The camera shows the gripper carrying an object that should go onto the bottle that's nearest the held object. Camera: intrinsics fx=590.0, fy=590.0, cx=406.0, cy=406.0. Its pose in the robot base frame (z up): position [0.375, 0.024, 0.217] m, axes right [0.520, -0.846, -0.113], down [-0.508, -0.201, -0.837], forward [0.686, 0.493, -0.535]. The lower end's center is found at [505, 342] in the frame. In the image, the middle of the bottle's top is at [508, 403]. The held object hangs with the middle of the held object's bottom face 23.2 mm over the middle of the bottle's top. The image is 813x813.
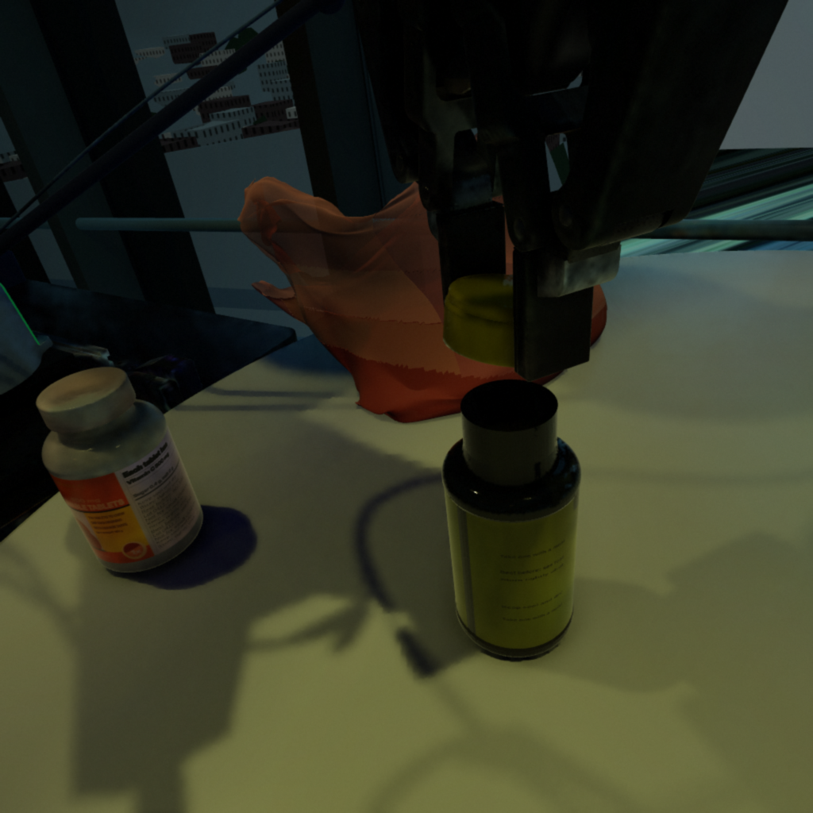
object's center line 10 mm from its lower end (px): [509, 312]
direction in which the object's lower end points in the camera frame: [-0.06, 0.88, 0.46]
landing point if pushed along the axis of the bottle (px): [506, 403]
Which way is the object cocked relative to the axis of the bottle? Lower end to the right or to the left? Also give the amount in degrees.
left, 9°
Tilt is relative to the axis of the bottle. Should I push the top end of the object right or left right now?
Left
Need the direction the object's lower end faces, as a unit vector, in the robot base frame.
[-0.16, 0.10, -0.98]
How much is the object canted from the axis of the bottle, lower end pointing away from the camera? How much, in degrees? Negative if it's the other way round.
-6
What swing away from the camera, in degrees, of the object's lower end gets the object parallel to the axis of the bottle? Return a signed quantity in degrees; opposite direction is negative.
+6
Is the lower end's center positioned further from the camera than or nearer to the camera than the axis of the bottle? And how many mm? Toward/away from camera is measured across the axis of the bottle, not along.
further, 0.1 mm
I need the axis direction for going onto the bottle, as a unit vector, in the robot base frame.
[0.00, 0.00, -1.00]
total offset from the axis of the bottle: 0.6 mm
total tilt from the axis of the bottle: 11°
